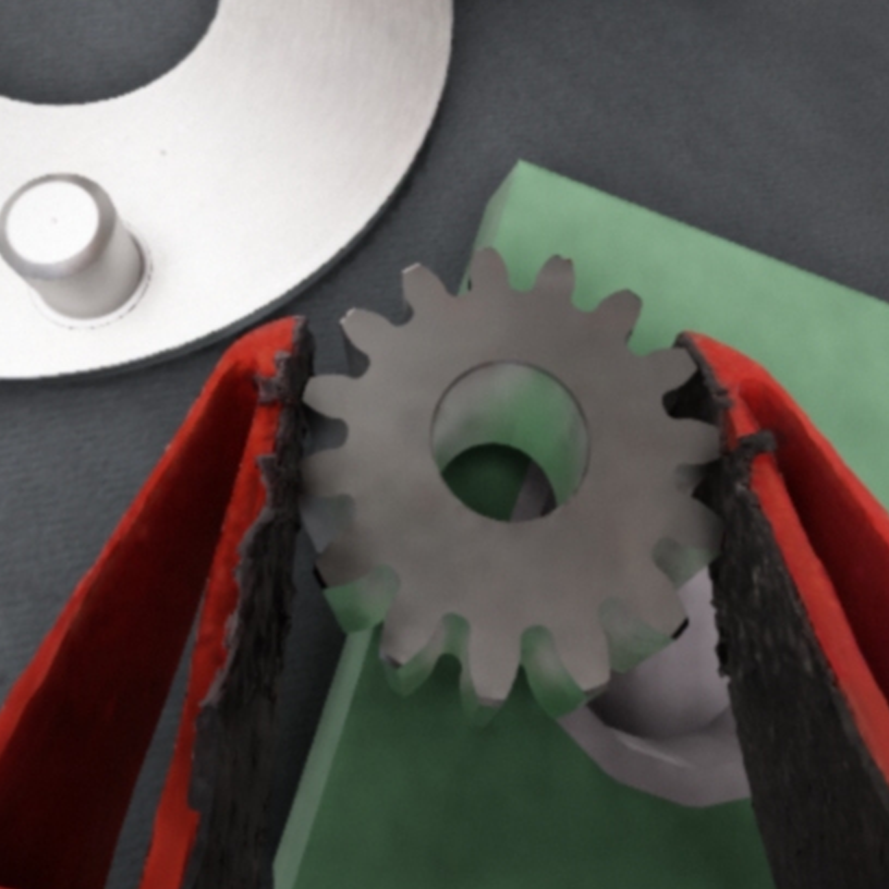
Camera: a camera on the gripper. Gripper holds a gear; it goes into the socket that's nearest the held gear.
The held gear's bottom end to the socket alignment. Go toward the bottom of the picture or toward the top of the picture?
down
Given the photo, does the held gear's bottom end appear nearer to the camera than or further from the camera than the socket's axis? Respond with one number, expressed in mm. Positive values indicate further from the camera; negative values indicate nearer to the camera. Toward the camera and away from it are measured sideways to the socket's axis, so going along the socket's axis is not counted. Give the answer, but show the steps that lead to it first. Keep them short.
Leading end at (494, 507), socket at (689, 568)
Gap along the axis ≈ 11.9 mm
Pushed straight in, it lands at (472, 507)
Its miss has a component of 219.6 px nearer to the camera
Scale that way ≈ 7.13 px/mm
Offset = 219.6 / 7.13 = 30.8 mm
Answer: -30.8
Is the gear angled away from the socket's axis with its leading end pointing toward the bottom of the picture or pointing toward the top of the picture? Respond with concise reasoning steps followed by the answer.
Leading end at (494, 507)
20 mm back along its center line: (506, 454)
If it were straight, that would be at (544, 509)
The difference has a component of 50.0 px toward the top of the picture
At about 10.88 px/mm, that's 50.0 / 10.88 = 4.6 mm
Its tail end leans asin(4.6 / 20) = 13° that way, so its leading end points toward the bottom of the picture
Answer: down
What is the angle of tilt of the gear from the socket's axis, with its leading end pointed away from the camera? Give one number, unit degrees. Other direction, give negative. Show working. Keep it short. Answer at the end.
Leading end at (494, 507)
20 mm back along its center line: (506, 454)
If it were straight, that would be at (544, 509)
The difference has a component of 38.6 px nearer to the camera
At about 9.66 px/mm, that's 38.6 / 9.66 = 4.0 mm
Its tail end leans asin(4.0 / 20) = 12° that way, so its leading end points further from the camera
Answer: 12
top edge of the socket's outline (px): (685, 399)
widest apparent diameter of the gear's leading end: 385 px
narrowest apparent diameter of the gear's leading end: 349 px
